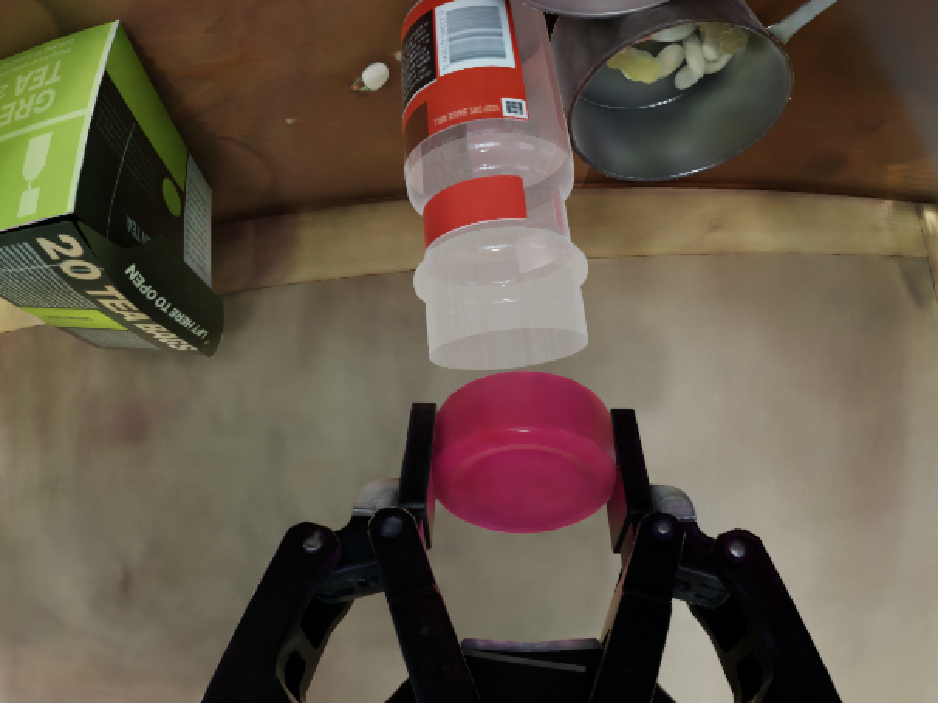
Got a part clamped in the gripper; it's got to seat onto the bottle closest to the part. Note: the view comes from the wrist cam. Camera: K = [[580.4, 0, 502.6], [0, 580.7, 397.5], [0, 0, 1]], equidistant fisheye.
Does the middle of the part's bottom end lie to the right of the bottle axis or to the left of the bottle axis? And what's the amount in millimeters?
1.5 mm right
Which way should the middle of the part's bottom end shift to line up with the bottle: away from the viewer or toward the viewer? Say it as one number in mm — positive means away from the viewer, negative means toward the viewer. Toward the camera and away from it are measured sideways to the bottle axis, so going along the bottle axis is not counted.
-11.0
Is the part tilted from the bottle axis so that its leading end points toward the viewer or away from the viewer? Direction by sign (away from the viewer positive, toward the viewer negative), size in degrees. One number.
+34
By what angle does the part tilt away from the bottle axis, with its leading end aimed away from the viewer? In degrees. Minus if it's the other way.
+34
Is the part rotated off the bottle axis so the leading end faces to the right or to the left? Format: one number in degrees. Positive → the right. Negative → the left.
+4
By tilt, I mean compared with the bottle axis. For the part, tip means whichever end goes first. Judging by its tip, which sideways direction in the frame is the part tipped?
Right
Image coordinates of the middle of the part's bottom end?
(523, 433)
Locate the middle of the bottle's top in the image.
(502, 290)
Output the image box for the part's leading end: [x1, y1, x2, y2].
[434, 370, 612, 484]
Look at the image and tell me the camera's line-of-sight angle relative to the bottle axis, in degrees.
70
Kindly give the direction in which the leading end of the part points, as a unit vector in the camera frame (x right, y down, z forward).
[0.01, -0.73, 0.68]
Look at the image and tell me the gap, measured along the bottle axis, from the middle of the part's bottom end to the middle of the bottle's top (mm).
41.1
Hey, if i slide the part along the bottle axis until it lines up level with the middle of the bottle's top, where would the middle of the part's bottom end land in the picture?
(508, 301)
